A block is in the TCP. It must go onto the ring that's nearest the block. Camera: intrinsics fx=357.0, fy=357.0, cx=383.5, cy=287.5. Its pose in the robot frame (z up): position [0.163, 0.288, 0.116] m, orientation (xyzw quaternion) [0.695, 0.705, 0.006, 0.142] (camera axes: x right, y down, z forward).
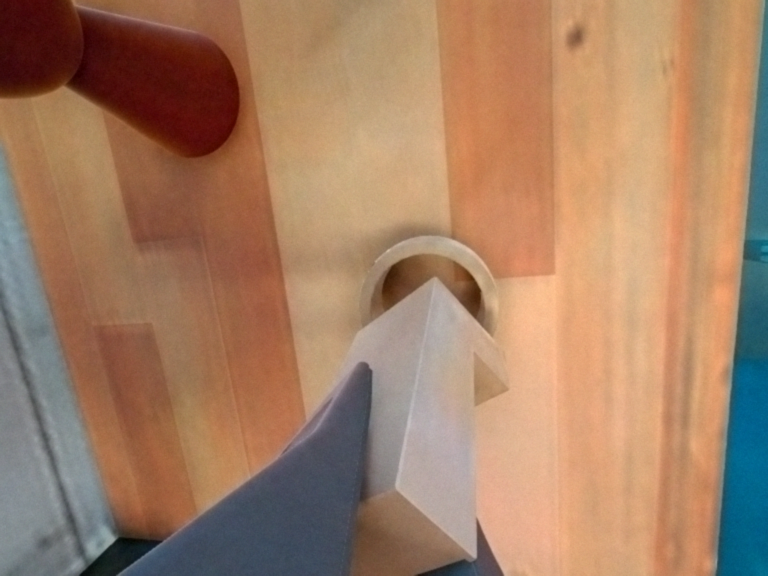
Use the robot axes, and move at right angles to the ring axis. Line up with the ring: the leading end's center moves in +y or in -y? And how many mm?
1 mm -y

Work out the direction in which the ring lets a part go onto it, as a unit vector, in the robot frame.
[0.00, 0.00, -1.00]

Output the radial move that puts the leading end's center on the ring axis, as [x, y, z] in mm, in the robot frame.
[-7.5, -1.1, 0.0]

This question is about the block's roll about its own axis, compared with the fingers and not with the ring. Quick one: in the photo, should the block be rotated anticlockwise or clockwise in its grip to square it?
It should be rotated anticlockwise in its grip.

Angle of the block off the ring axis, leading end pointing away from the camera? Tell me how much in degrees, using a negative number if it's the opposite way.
-15

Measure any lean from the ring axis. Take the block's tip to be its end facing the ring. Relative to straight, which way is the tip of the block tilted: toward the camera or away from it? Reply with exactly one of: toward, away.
toward

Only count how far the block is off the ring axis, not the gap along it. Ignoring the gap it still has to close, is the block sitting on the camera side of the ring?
No

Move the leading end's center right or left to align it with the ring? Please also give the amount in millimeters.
3 mm left

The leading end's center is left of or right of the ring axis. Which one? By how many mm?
3 mm right

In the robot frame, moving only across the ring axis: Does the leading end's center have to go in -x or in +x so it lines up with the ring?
-x
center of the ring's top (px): [426, 310]
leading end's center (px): [428, 341]
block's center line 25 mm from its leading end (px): [416, 408]
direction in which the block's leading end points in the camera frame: [0.21, -0.45, 0.87]
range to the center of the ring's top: 10.4 cm
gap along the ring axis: 5 mm
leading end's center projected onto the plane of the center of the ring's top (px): [429, 335]
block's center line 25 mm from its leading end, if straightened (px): [419, 383]
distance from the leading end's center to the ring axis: 8 mm
